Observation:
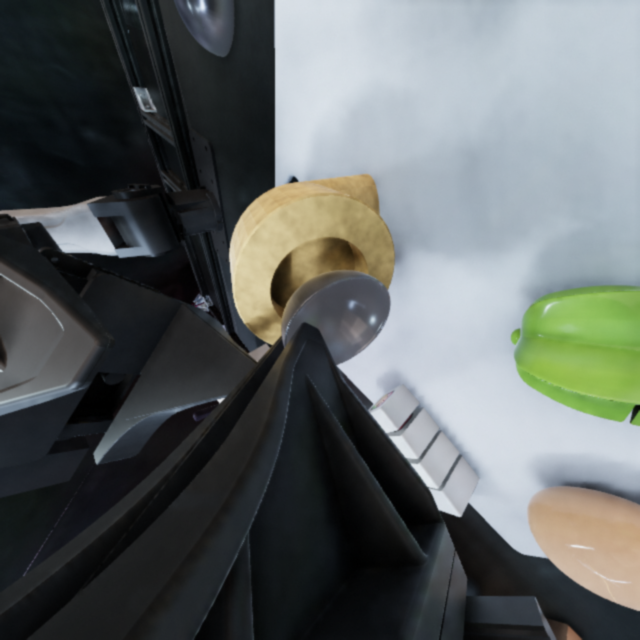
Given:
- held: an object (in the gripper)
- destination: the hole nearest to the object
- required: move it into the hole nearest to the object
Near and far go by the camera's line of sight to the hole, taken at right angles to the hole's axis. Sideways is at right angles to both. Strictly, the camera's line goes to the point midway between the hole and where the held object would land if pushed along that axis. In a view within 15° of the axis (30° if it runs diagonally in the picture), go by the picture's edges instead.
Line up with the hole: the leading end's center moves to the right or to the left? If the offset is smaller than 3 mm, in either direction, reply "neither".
Right
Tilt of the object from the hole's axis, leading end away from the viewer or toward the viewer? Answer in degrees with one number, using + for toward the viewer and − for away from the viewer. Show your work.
If it were straight, the object would be seen about 37° from end-on
It's seen about 42° from end-on
Its rear end leans 42 - 37 = 5° away from the viewer, so its leading end points toward the viewer
Answer: 5
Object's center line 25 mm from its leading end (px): (340, 327)
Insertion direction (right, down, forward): [-0.34, -0.58, 0.74]
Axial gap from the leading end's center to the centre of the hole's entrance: 0.7 mm
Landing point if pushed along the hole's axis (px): (316, 296)
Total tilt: 6°
